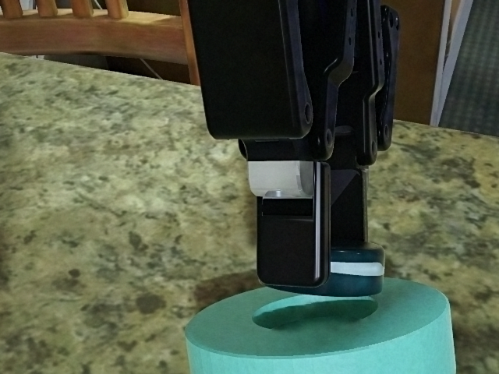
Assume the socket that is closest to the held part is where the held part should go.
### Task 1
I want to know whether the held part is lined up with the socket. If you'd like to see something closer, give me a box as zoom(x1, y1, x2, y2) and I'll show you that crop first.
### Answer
zoom(190, 124, 440, 374)
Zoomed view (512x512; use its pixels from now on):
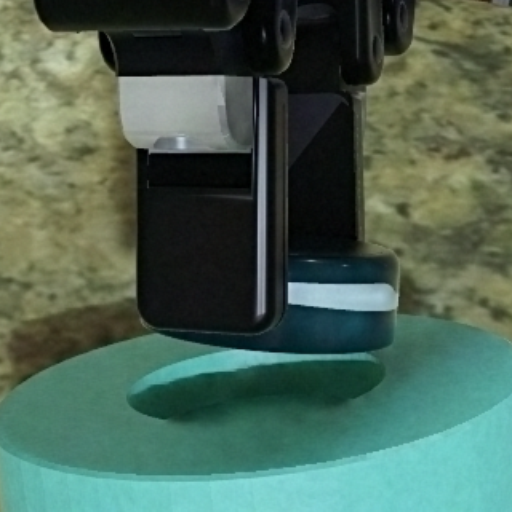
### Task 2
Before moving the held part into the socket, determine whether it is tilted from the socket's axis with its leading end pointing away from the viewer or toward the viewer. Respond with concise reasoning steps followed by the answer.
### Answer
If it were straight, the held part would be seen about 76° from end-on
It's seen about 81° from end-on
Its rear end leans 81 - 76 = 5° away from the viewer, so its leading end points toward the viewer
Answer: Toward
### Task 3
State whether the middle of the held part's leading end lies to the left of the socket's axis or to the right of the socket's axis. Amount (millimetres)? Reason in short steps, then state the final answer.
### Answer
Leading end at [266, 331], socket at [255, 381]
Gap along the axis ≈ 8.3 mm
Pushed straight in, it lands at [272, 381]
Its miss has a component of 17.4 px to the right
Scale that way ≈ 6.24 px/mm
Offset = 17.4 / 6.24 = 2.8 mm
Answer: Right, 2.8 mm
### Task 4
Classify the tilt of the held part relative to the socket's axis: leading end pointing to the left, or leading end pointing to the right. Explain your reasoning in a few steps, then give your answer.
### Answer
Leading end at [266, 331]
10 mm back along its center line: [270, 269]
If it were straight, that would be at [259, 270]
The difference has a component of 11.7 px to the right
At about 6.3 px/mm, that's 11.7 / 6.3 = 1.9 mm
Its rear end leans asin(1.9 / 10) = 11° that way, so its leading end points to the left
Answer: Left
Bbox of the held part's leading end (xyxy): [140, 310, 394, 355]
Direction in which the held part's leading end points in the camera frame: [-0.06, 1.00, 0.03]
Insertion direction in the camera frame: [0.13, 0.99, 0.11]
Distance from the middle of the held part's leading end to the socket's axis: 2.9 mm
